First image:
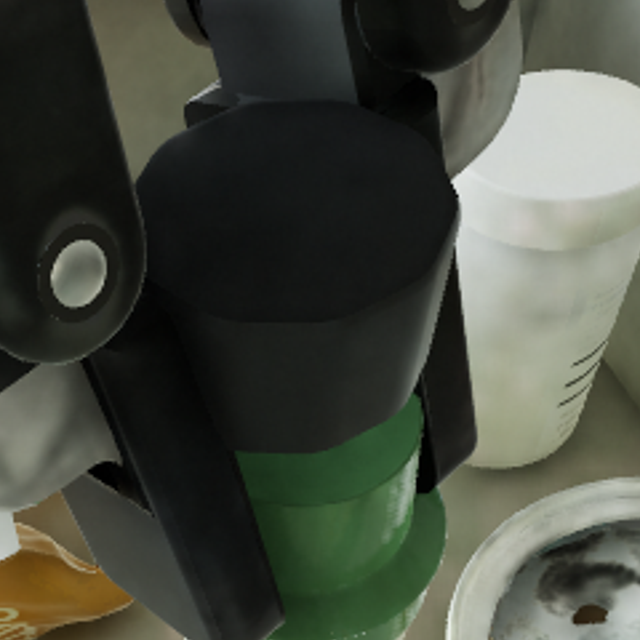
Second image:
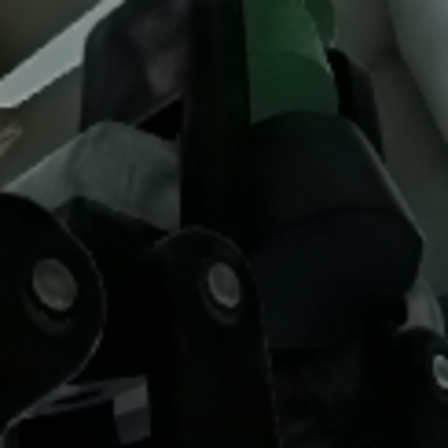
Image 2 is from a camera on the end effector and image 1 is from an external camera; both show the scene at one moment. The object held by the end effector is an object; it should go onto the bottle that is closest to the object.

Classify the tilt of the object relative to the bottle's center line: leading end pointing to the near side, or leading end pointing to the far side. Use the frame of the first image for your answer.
Far side
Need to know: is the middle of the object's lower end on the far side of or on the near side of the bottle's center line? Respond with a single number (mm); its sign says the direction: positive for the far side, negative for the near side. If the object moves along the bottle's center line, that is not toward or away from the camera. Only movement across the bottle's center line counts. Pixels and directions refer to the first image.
-0.8
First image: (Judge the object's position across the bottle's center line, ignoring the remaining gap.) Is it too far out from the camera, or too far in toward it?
Too far in toward the camera, 0.8 mm.
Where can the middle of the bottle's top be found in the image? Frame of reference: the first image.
[301, 413]
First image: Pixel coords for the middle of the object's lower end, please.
[277, 343]
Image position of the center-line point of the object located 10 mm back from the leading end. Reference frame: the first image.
[282, 251]
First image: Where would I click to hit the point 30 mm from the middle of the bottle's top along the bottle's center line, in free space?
[318, 102]
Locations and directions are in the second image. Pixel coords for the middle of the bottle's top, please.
[257, 119]
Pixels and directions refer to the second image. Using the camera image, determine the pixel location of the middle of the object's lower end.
[281, 186]
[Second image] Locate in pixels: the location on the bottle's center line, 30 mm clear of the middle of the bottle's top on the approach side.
[324, 321]
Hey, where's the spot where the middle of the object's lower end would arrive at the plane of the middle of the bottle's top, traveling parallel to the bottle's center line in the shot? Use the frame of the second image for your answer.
[263, 132]
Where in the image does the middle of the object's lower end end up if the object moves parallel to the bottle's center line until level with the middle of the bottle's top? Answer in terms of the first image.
[276, 420]
